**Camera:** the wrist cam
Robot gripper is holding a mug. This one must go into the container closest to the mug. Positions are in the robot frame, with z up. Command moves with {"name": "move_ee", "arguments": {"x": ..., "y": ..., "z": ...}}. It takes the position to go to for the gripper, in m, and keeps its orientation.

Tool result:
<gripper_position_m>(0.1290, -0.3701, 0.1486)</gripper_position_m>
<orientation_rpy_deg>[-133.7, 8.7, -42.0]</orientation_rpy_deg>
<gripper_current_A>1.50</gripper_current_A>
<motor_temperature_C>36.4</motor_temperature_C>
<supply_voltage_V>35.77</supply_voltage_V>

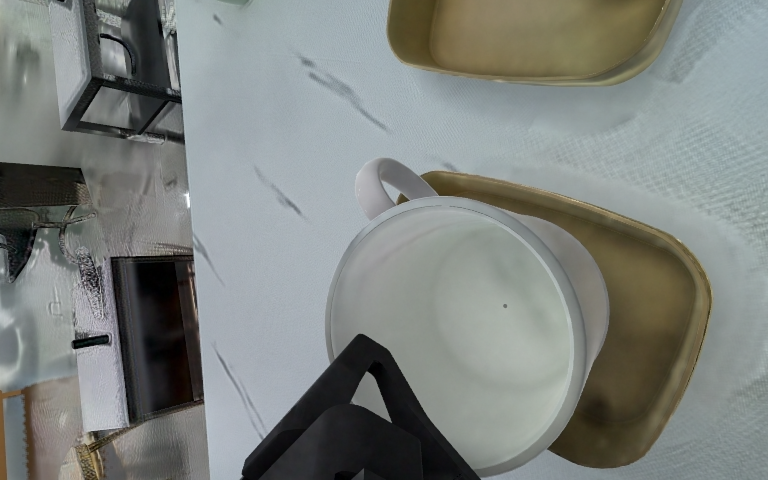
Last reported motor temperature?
36.4 C
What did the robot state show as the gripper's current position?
(0.1290, -0.3701, 0.1486)
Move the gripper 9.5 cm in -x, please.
{"name": "move_ee", "arguments": {"x": 0.0340, "y": -0.3701, "z": 0.1486}}
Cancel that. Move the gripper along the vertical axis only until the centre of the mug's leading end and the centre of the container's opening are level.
{"name": "move_ee", "arguments": {"x": 0.1290, "y": -0.3701, "z": 0.1340}}
